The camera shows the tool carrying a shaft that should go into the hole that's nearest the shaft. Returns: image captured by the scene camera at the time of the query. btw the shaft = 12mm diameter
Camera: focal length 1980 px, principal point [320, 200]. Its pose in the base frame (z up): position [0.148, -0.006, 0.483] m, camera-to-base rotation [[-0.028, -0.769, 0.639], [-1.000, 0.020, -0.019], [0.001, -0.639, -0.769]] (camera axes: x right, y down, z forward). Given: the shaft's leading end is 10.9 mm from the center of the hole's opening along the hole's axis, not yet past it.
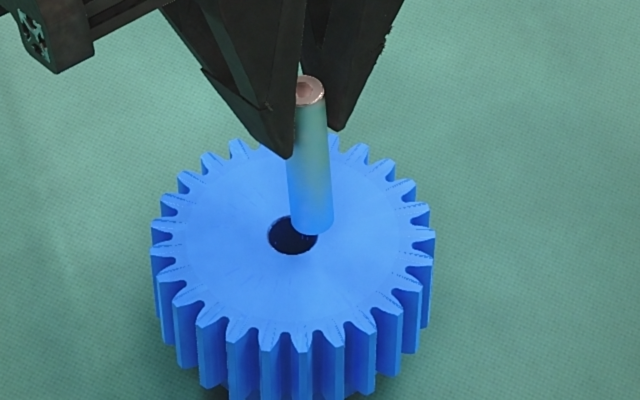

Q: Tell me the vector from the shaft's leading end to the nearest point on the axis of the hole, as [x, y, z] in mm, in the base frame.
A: [3.6, 5.7, 0.0]

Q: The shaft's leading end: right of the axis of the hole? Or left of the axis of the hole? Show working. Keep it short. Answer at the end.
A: Bottom at [312, 220], hole at [292, 235]
Gap along the axis ≈ 10.9 mm
Pushed straight in, it lands at [312, 244]
Its miss has a component of 20.3 px right
Scale that way ≈ 3.54 px/mm
Offset = 20.3 / 3.54 = 5.7 mm
So: right

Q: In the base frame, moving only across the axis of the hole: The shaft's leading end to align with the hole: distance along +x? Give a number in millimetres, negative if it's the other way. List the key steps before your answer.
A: Move right ≈ -5.7 mm, along [-0.02, -1.00, 0.00]
Move farther from the camera ≈ 3.5 mm, along [1.00, -0.02, 0.00]
x: -5.7 × -0.02 + 3.5 × 1.0 = 3.6 mm
So: 3.6

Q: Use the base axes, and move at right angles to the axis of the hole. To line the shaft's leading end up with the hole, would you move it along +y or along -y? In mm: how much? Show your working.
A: Move right ≈ -5.7 mm, along [-0.02, -1.00, 0.00]
Move farther from the camera ≈ 3.5 mm, along [1.00, -0.02, 0.00]
y: -5.7 × -1.0 + 3.5 × -0.02 = 5.6 mm
So: +y, 5.6 mm

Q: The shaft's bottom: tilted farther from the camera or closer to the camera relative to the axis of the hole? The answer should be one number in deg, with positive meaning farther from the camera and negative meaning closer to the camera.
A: -3

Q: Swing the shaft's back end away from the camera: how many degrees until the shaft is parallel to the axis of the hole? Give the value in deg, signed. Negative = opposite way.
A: -3

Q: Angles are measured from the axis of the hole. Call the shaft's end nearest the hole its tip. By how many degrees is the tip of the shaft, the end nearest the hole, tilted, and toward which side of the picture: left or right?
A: 3° to the right

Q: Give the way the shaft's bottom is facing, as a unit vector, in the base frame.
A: [-0.06, -0.06, -1.00]

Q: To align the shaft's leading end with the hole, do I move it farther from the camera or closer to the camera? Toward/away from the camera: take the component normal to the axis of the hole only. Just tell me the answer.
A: farther

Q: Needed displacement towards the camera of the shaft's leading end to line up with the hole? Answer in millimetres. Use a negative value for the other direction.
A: -3.5

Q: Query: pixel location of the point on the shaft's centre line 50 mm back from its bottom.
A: [301, 89]

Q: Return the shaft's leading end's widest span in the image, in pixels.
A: 43 px

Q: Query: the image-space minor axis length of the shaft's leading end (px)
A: 32 px

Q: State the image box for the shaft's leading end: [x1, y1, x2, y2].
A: [291, 204, 334, 236]

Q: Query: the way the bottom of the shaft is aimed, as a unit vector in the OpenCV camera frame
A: [0.06, 0.68, 0.73]
